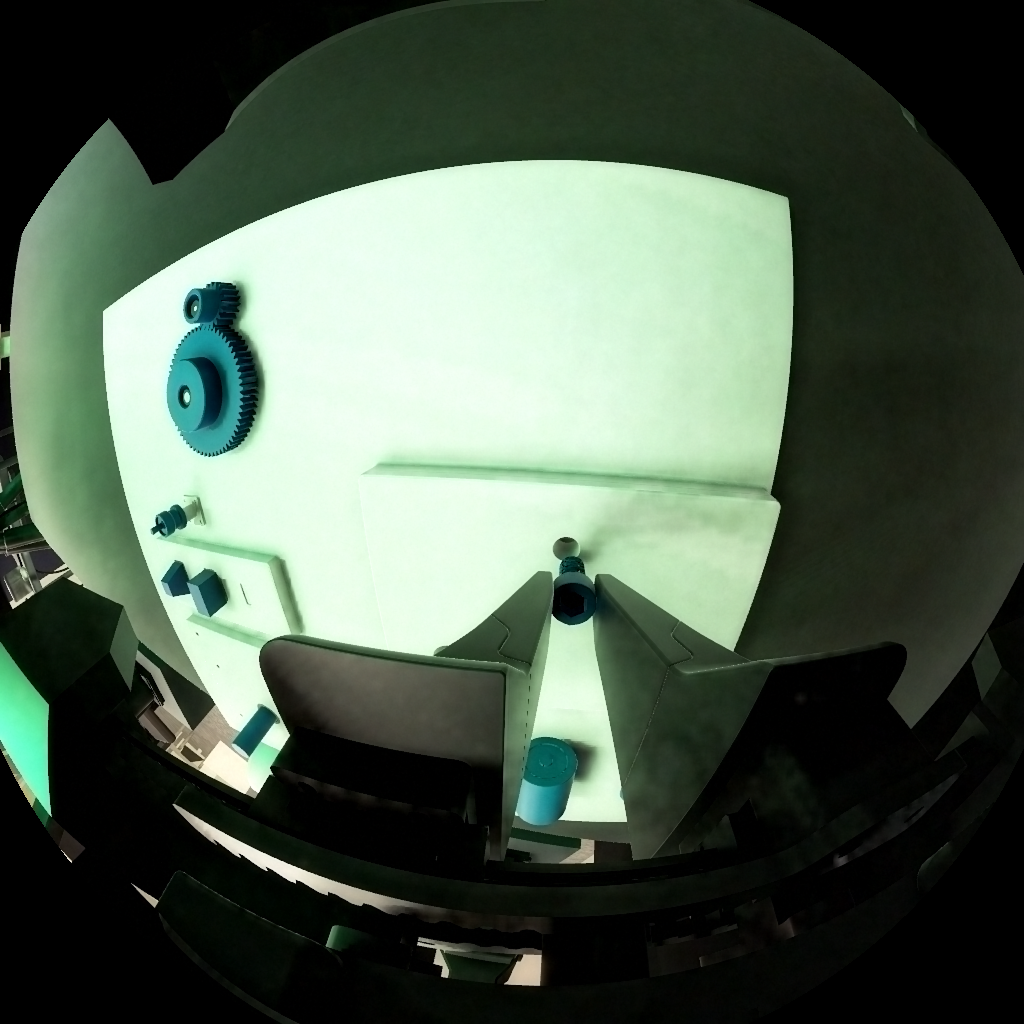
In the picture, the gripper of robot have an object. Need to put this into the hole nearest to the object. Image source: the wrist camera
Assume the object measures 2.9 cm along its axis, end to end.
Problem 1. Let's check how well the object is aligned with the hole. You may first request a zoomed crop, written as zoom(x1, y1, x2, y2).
zoom(480, 490, 630, 640)
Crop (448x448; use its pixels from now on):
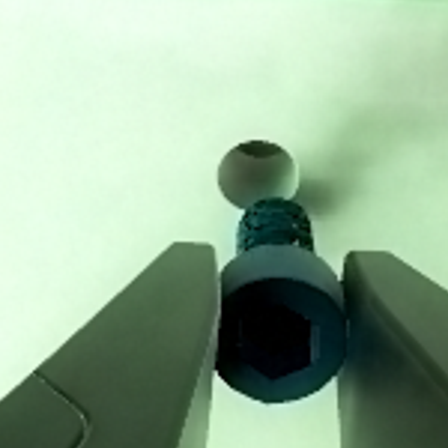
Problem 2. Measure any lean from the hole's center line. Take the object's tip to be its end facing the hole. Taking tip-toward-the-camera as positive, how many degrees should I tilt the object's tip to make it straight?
9 degrees
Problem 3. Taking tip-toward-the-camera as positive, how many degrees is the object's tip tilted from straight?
-9 degrees
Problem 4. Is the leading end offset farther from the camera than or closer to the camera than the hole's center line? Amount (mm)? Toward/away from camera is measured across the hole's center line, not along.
4.4 mm farther
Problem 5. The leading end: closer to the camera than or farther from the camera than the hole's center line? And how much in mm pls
4.4 mm farther
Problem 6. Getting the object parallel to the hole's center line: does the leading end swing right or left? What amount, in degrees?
1 degree right
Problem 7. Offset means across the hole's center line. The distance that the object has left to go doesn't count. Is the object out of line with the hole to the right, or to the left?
right
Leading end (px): [274, 230]
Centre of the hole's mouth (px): [257, 177]
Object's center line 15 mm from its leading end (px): [274, 285]
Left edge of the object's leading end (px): [237, 228]
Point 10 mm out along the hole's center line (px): [255, 221]
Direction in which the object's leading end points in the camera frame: [0.14, -0.23, 0.96]
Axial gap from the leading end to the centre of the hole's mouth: 4.1 mm
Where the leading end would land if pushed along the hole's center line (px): [275, 212]
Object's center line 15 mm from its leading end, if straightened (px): [272, 305]
